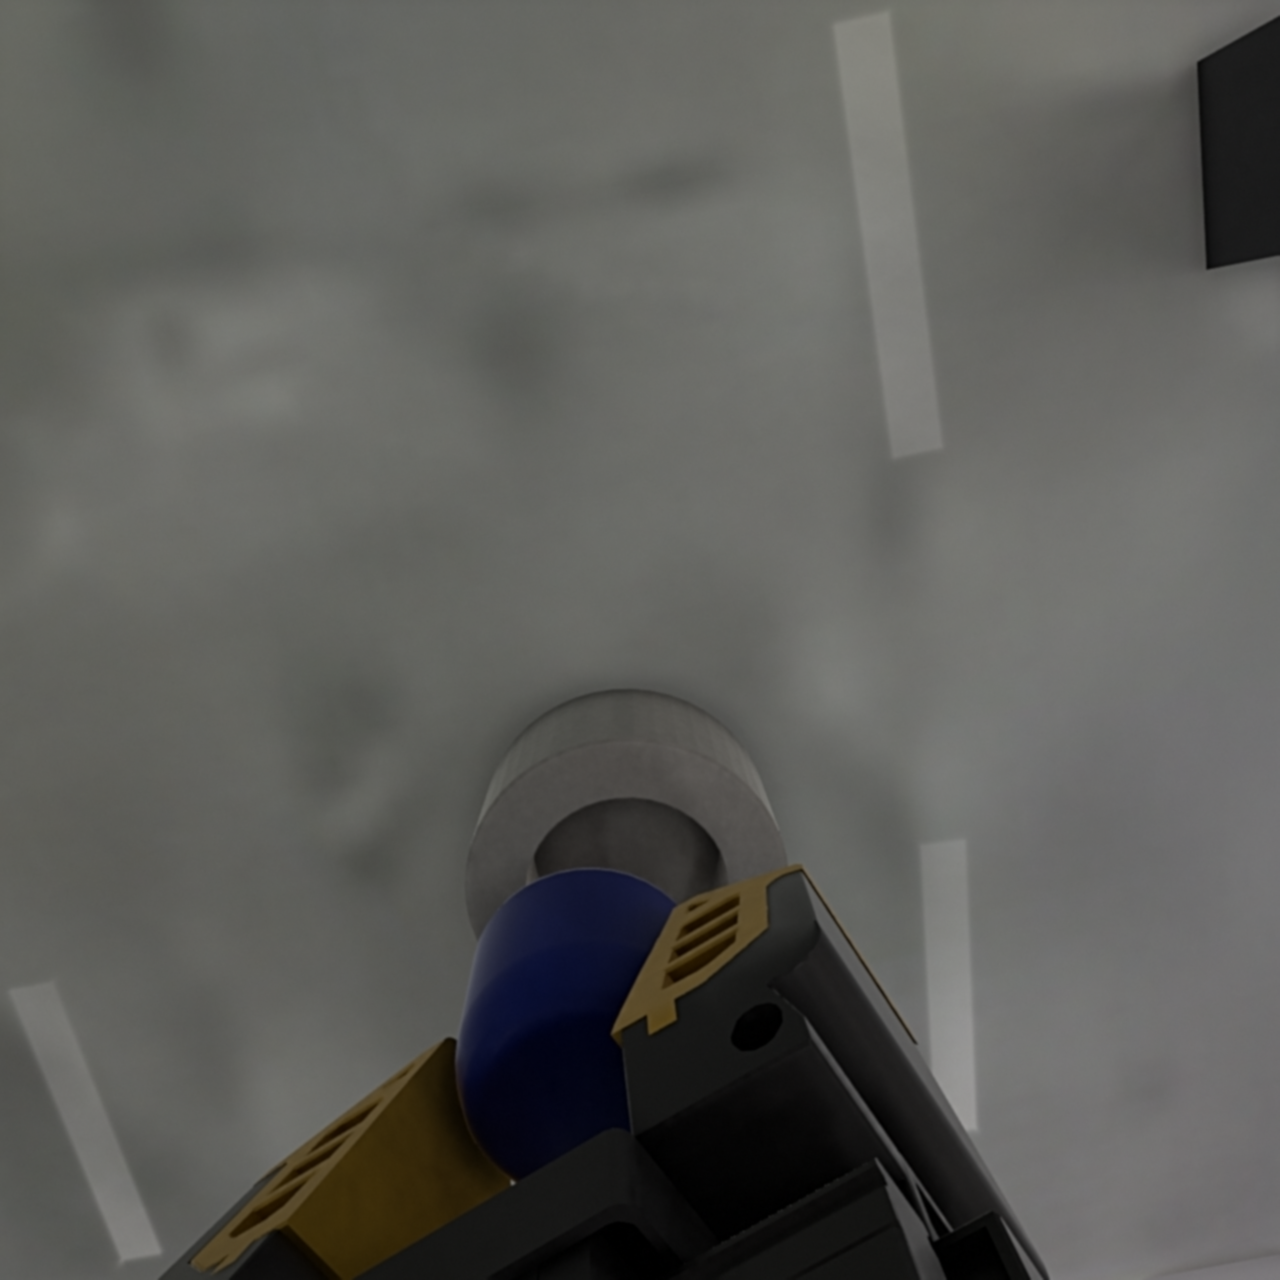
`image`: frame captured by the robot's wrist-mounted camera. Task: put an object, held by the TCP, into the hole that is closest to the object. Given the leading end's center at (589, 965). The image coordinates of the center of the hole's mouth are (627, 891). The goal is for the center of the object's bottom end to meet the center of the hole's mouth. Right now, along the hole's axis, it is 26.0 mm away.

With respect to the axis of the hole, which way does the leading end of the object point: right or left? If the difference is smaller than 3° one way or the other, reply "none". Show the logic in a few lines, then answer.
Leading end at (589, 965)
30 mm back along its center line: (588, 1073)
If it were straight, that would be at (583, 1073)
The difference has a component of 5.2 px right
At about 6.14 px/mm, that's 5.2 / 6.14 = 0.8 mm
Its rear end leans asin(0.8 / 30) = 2° that way, so its leading end points left
Answer: none
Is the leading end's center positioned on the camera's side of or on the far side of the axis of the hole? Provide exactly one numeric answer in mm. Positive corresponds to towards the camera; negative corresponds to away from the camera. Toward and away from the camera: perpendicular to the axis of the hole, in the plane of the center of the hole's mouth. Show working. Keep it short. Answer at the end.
Leading end at (589, 965), hole at (627, 891)
Gap along the axis ≈ 26.0 mm
Pushed straight in, it lands at (592, 896)
Its miss has a component of 5.7 px away from the camera
Scale that way ≈ 4.09 px/mm
Offset = 5.7 / 4.09 = 1.4 mm
Answer: -1.4
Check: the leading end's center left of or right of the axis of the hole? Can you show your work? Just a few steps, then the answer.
Leading end at (589, 965), hole at (627, 891)
Gap along the axis ≈ 26.0 mm
Pushed straight in, it lands at (592, 896)
Its miss has a component of 35.0 px left
Scale that way ≈ 4.55 px/mm
Offset = 35.0 / 4.55 = 7.7 mm
Answer: left
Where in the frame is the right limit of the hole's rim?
(728, 892)
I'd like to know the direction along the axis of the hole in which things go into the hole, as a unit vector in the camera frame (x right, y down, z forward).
[-0.02, -0.26, 0.97]
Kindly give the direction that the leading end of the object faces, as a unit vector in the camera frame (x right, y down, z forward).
[-0.05, -0.25, 0.97]
